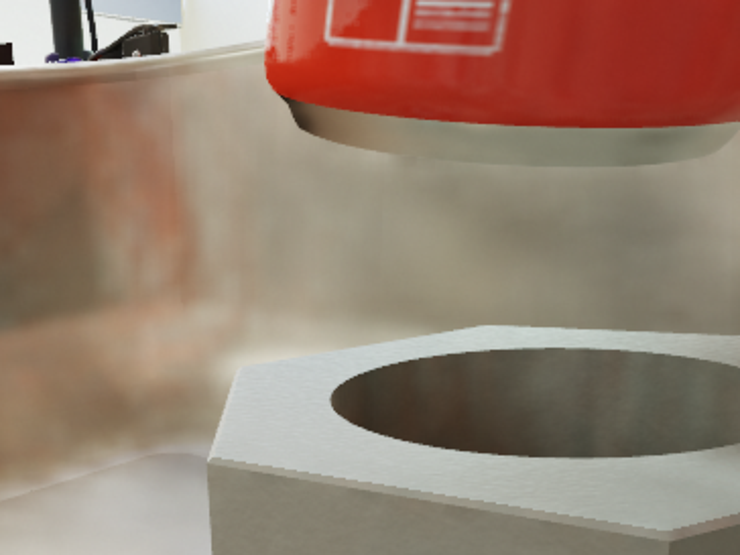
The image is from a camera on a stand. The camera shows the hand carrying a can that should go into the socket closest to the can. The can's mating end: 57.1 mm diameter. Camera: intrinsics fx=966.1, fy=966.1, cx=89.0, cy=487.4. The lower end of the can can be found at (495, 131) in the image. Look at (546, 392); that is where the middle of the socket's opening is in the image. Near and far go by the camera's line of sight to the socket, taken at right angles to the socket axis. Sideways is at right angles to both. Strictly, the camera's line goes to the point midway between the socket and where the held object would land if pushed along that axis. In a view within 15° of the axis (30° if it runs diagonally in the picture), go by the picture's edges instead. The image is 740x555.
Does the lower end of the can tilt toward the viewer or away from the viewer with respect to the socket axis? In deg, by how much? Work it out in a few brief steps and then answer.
If it were straight, the can would be seen about 89° from end-on
It's seen about 82° from end-on
Its tail end leans 89 - 82 = 7° toward the viewer, so its lower end points away from the viewer
Final answer: away, 7°
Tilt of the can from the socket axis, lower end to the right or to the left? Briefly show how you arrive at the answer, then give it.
Lower end at (495, 131)
10 mm back along its center line: (512, 41)
If it were straight, that would be at (498, 41)
The difference has a component of 14.6 px to the right
At about 9.32 px/mm, that's 14.6 / 9.32 = 1.6 mm
Its tail end leans asin(1.6 / 10) = 9° that way, so its lower end points to the left
Final answer: left
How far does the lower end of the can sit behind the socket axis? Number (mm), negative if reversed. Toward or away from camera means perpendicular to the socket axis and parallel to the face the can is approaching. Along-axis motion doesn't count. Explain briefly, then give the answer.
Lower end at (495, 131), socket at (546, 392)
Gap along the axis ≈ 35.1 mm
Pushed straight in, it lands at (484, 409)
Its miss has a component of 17.3 px toward the viewer
Scale that way ≈ 1.92 px/mm
Offset = 17.3 / 1.92 = 9.0 mm
Final answer: -9.0
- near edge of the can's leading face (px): (481, 167)
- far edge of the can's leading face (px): (505, 105)
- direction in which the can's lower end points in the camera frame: [0.00, 0.87, 0.49]
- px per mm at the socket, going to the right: 8.0
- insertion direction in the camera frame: [0.10, 0.94, 0.33]
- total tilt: 11°
